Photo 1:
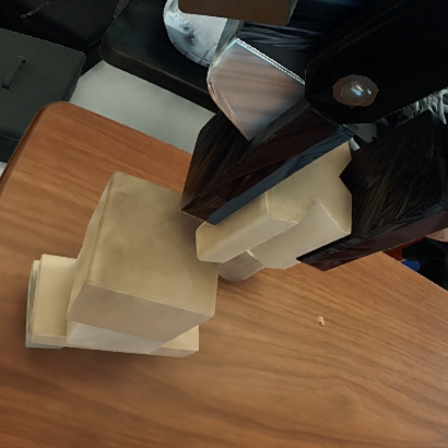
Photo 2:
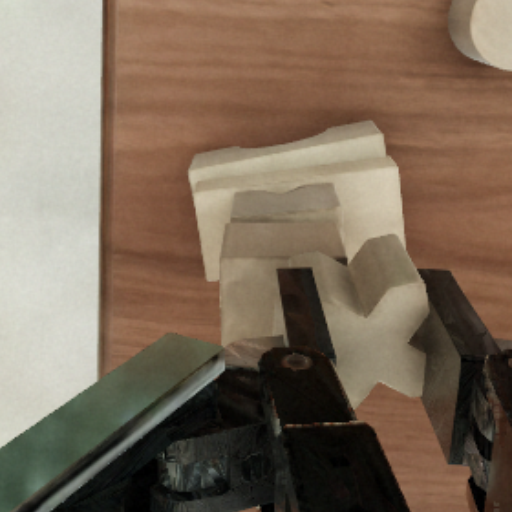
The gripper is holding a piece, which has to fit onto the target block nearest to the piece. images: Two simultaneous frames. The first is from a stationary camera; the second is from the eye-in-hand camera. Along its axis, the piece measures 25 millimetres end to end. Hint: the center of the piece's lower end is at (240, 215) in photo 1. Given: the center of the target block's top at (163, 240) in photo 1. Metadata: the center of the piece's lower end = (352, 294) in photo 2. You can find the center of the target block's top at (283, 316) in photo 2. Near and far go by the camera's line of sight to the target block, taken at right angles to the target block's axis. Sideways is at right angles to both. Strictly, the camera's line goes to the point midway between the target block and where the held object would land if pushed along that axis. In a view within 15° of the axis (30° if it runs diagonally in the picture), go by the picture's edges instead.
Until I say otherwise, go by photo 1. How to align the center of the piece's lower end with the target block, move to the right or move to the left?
left

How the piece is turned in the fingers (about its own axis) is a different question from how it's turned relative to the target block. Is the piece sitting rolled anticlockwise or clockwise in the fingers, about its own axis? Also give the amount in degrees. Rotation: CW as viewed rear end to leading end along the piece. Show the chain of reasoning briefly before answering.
Across its leading end, its midline runs from (236, 169) to (244, 265)
Square in the fingers, that would run from (247, 173) to (232, 262)
So it's rolled about 15° anticlockwise
So: anticlockwise, 15°

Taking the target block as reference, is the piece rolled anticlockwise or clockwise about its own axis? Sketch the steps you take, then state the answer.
Across its leading end, its midline runs from (236, 169) to (244, 265)
Matched to the target block, that would run from (245, 173) to (234, 263)
So it's rolled about 13° anticlockwise
So: anticlockwise

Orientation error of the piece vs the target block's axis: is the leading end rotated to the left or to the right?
left

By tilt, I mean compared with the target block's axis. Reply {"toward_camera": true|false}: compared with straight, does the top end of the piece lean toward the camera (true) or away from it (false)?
{"toward_camera": true}

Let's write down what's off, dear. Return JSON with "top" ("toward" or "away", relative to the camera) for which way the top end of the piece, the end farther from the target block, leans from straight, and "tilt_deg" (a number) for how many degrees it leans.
{"top": "toward", "tilt_deg": 2}

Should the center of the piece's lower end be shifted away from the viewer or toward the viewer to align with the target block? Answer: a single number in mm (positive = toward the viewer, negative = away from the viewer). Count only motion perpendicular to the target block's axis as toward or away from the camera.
14.8

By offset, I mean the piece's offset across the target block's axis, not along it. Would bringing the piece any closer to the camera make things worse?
No
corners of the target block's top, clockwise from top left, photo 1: (114, 167), (227, 207), (215, 317), (84, 283)
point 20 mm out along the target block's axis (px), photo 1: (202, 195)
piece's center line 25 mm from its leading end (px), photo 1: (313, 167)
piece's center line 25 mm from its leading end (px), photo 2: (372, 350)
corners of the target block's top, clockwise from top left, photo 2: (218, 257), (349, 256), (347, 375), (221, 373)
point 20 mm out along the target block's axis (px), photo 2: (285, 353)
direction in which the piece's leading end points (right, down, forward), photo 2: [0.05, -0.34, 0.94]
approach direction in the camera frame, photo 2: [0.10, -0.26, 0.96]
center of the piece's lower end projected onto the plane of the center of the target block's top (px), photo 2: (349, 282)
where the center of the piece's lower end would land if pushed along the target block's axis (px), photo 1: (225, 228)

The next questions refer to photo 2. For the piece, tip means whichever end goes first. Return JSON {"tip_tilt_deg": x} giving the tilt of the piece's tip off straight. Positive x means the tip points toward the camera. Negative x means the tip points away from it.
{"tip_tilt_deg": 5}
